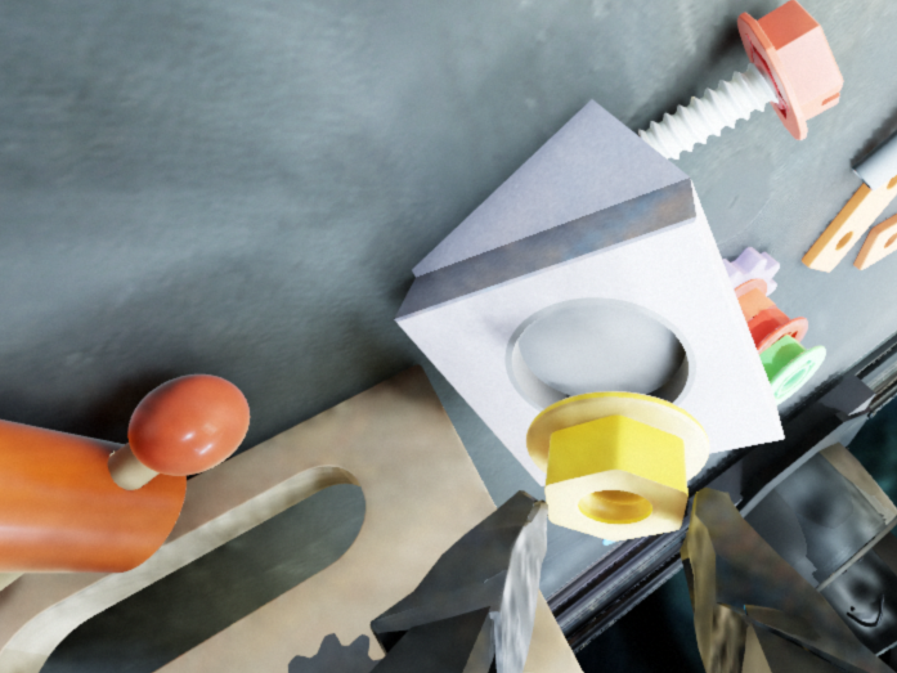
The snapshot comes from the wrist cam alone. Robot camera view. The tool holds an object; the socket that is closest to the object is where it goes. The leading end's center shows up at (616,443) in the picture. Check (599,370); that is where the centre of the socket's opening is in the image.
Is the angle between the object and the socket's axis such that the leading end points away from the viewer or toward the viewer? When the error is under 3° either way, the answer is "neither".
toward
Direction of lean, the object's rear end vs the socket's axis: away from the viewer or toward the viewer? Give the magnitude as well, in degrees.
4.1° away
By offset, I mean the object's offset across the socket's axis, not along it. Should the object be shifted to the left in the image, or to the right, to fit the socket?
It should be shifted to the left.
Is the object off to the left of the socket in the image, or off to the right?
It's off to the right.
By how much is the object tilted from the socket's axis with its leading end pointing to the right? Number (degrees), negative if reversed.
-0.6
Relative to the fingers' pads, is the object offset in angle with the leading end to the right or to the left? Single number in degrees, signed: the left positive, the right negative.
0.3
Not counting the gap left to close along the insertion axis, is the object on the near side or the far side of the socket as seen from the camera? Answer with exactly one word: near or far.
near
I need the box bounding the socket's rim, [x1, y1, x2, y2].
[511, 303, 688, 425]
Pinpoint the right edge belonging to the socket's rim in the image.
(688,376)
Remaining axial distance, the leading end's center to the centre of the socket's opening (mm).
22.1 mm
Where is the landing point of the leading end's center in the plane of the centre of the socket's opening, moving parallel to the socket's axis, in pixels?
(619,358)
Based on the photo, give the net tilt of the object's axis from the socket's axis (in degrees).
4.2
